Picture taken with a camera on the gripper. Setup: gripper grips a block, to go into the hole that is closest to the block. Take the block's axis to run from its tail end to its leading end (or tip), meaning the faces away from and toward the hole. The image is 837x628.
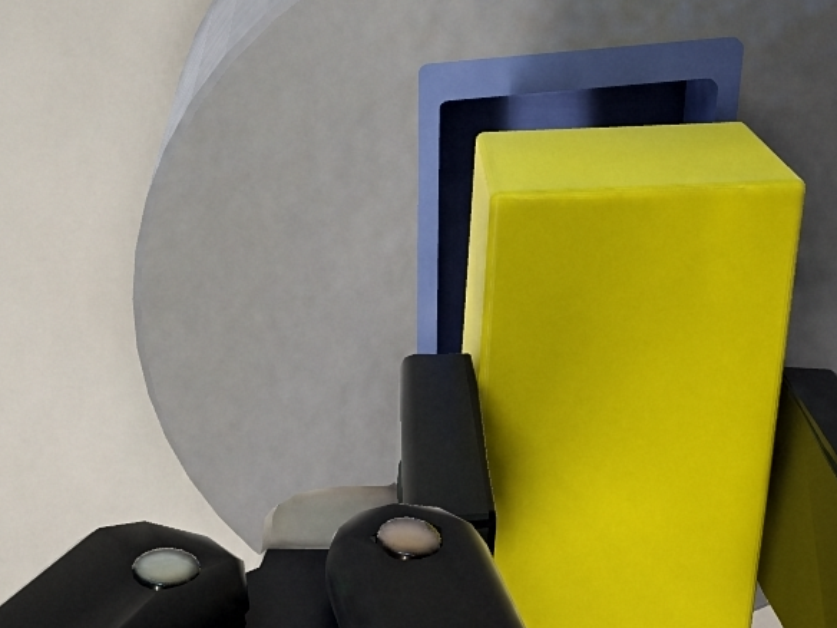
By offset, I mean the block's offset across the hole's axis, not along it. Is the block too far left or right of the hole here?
right

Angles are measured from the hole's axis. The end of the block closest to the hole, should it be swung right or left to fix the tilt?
It should be swung right.

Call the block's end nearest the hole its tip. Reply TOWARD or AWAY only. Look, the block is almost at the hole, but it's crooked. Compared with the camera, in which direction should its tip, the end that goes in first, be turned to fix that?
TOWARD

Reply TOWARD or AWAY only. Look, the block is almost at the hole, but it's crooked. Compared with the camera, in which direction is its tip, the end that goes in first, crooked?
AWAY

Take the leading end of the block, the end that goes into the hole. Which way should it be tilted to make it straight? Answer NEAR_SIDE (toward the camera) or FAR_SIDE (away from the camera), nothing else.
NEAR_SIDE

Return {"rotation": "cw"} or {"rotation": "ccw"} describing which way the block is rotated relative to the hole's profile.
{"rotation": "cw"}

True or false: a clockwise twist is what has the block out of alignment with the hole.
True

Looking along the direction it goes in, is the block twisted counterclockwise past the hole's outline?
No.
